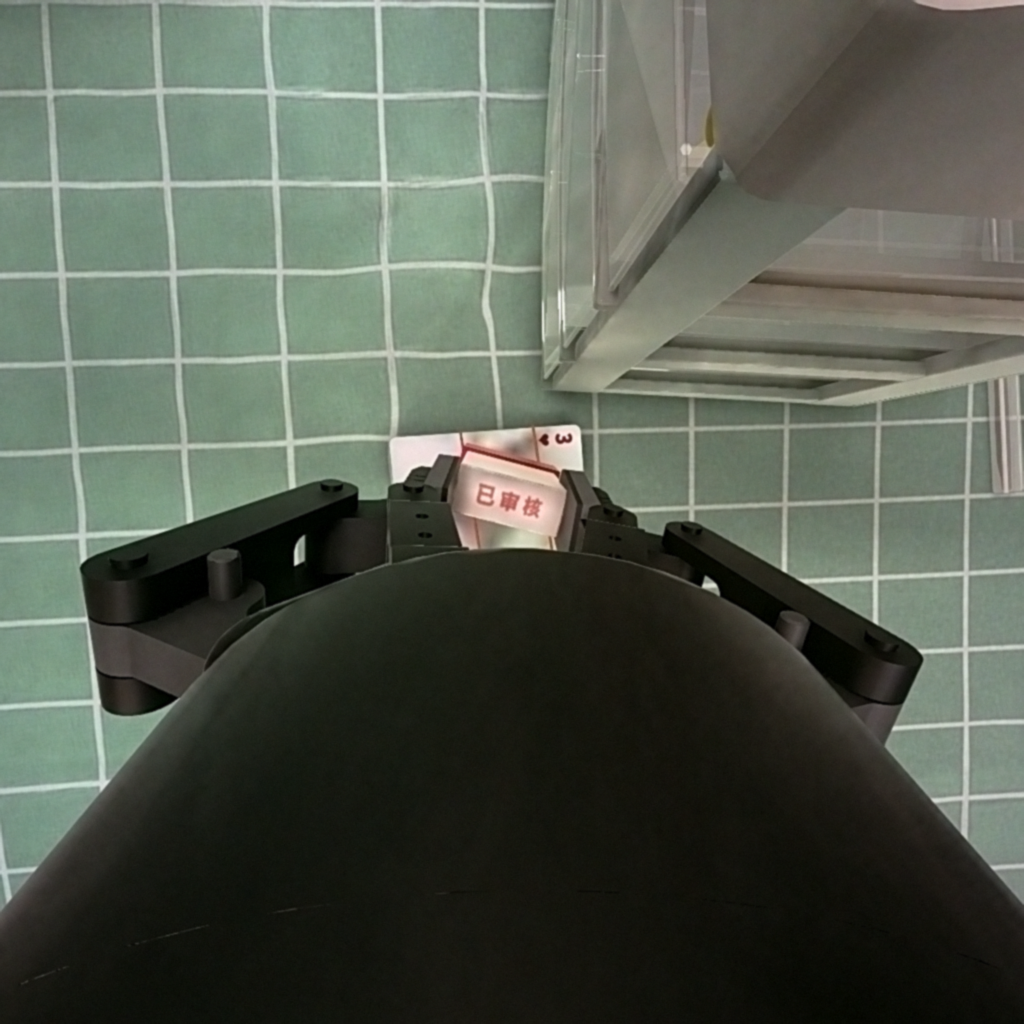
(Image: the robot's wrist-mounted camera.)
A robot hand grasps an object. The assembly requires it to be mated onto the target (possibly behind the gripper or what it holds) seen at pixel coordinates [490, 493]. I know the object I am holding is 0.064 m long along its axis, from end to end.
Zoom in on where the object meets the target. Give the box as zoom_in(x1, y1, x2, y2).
zoom_in(290, 300, 690, 700)
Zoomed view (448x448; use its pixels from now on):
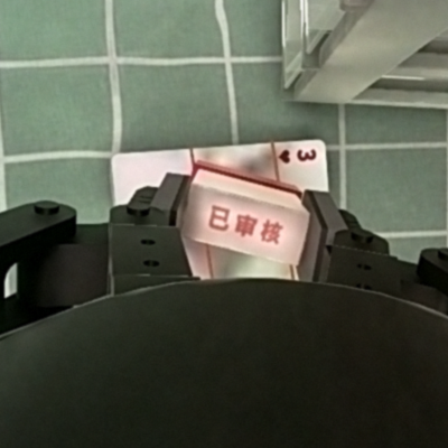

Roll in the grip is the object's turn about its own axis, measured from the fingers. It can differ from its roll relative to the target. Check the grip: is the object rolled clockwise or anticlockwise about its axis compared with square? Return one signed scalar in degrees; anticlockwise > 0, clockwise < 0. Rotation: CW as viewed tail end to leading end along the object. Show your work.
Across its leading end, its midline runs from (191, 182) to (290, 208)
Square in the fingers, that would run from (190, 189) to (291, 201)
So it's rolled about 8° clockwise
Final answer: -8

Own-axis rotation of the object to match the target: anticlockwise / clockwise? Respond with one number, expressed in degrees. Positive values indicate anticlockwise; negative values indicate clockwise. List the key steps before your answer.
Across its leading end, its midline runs from (191, 182) to (290, 208)
Matched to the target, that would run from (190, 199) to (291, 191)
So it's rolled about 19° clockwise
Final answer: 19

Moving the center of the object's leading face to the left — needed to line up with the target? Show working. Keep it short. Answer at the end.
Leading end at (241, 195), target at (224, 217)
Gap along the axis ≈ 17.3 mm
Pushed straight on, it lands at (239, 196)
Its miss has a component of 14.6 px to the right
Scale that way ≈ 2.53 px/mm
Offset = 14.6 / 2.53 = 5.8 mm
Final answer: yes

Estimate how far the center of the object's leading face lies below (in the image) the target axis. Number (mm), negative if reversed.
-8.3

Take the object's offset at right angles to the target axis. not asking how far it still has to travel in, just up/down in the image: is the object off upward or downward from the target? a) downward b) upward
b

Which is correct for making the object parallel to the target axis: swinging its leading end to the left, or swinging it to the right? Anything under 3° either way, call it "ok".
ok

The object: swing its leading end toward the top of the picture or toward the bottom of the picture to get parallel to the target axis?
down

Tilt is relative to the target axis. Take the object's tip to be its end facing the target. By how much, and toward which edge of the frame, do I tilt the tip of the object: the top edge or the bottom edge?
7° toward the bottom edge
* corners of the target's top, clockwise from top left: (110, 152), (325, 135), (335, 279), (124, 298)
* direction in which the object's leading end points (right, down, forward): [-0.03, -0.19, 0.98]
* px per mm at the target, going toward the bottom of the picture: 2.5
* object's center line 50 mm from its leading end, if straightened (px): (248, 194)
